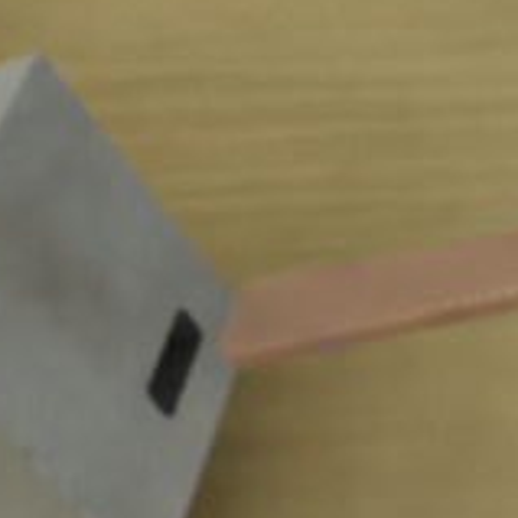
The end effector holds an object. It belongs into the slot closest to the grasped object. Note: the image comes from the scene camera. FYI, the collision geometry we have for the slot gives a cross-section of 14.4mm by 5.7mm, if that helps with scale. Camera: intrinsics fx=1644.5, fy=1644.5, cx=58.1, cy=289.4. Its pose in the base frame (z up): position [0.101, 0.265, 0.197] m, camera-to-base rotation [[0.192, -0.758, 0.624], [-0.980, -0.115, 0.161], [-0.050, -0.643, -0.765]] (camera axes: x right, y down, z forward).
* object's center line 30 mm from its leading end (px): x=470, y=279
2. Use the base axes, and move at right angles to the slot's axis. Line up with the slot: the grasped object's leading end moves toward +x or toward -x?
+x
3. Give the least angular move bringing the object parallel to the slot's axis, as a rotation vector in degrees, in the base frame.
[0, 0, 0]
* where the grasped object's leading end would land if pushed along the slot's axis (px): x=130, y=345
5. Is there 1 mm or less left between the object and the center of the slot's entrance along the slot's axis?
no
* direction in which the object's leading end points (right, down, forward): [-0.75, 0.18, 0.64]
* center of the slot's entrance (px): x=175, y=362
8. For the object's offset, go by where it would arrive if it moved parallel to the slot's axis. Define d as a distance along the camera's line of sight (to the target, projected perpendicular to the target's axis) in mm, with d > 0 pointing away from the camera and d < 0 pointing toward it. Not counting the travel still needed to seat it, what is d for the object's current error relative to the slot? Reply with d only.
-8.5
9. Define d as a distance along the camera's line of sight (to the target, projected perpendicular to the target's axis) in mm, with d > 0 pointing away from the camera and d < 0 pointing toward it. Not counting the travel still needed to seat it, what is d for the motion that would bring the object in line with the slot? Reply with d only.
8.5
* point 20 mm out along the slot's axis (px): x=313, y=337
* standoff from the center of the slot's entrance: 14.7 mm
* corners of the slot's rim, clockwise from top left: x=180, y=304, x=204, y=333, x=170, y=422, x=145, y=392
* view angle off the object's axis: 56.0 degrees
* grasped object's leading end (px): x=230, y=326
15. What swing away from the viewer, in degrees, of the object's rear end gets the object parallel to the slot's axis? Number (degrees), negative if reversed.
0.1
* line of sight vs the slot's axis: 54.0 degrees
